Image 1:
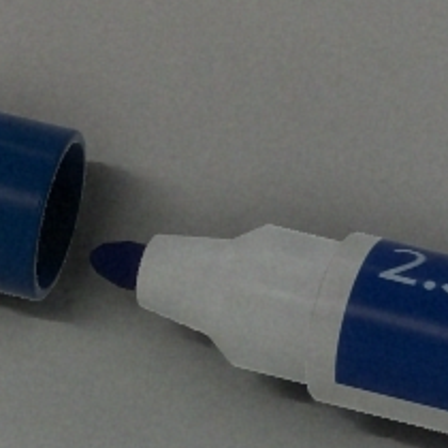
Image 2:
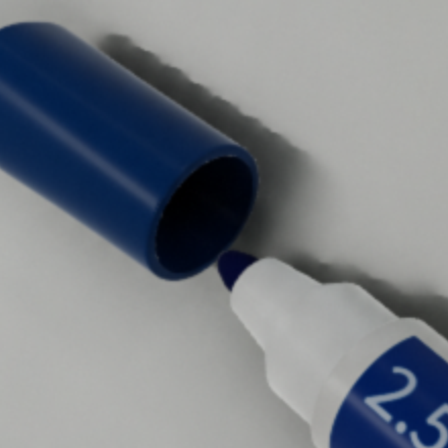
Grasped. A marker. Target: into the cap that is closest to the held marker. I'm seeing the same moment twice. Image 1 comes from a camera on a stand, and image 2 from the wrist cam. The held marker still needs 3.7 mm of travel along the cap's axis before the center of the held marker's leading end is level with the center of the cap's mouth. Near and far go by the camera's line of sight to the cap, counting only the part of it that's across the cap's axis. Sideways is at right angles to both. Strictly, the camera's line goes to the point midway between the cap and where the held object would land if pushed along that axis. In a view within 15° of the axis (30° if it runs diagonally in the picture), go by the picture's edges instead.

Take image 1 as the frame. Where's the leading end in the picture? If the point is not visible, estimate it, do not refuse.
x=90, y=255
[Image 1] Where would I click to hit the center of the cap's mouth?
x=60, y=216
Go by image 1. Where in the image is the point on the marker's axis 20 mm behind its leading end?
x=293, y=305
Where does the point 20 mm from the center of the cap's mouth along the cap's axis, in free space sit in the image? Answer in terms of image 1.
x=269, y=266
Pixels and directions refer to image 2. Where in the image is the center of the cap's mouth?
x=205, y=215
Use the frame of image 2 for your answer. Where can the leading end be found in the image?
x=221, y=255
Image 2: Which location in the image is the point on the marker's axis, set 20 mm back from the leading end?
x=345, y=362
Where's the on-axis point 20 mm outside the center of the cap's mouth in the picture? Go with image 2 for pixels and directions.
x=344, y=309
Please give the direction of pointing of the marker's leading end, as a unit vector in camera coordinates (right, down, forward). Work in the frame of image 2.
[-0.69, -0.44, 0.58]
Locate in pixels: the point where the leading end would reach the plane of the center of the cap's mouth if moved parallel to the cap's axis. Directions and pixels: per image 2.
x=197, y=239
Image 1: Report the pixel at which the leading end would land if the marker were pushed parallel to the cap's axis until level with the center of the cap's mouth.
x=51, y=246
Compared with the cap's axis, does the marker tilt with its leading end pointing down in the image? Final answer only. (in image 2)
No
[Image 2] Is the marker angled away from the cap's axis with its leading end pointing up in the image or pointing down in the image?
Up
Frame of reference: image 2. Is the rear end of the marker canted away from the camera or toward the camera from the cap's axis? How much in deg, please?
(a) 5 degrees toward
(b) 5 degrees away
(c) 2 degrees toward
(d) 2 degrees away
a
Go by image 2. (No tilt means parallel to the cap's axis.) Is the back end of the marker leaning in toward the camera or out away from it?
toward
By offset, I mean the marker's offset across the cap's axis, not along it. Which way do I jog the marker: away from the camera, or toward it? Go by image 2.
toward
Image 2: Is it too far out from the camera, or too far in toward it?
Too far out from the camera, 1.4 mm.
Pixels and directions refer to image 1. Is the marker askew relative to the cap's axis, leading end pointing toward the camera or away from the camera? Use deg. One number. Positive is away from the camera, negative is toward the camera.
7
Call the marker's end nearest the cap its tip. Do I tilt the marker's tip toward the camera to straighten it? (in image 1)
Yes.
